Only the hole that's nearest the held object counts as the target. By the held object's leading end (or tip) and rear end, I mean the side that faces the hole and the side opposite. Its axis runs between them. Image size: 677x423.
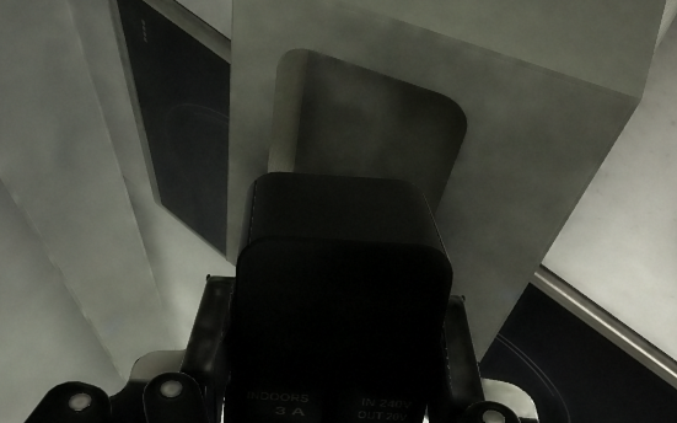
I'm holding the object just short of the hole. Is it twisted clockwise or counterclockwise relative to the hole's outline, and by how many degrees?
Counterclockwise, 6 degrees.
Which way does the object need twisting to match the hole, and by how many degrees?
Clockwise, 6°
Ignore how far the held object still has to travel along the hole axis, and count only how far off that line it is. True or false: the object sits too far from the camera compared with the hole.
True
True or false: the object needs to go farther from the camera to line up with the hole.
False
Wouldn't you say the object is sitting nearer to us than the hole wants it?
No
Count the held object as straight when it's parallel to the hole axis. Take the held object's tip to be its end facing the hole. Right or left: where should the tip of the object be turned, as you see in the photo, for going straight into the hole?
right
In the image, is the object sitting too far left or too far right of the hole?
Right
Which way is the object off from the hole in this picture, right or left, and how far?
Right, 8.4 mm
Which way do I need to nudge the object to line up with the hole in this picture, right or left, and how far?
Left, 8.4 mm
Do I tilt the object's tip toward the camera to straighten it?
Yes.
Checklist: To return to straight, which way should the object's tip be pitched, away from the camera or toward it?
The tip should be pitched 30° toward the camera.
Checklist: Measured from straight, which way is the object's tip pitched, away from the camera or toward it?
The tip is pitched 30° away from the camera.
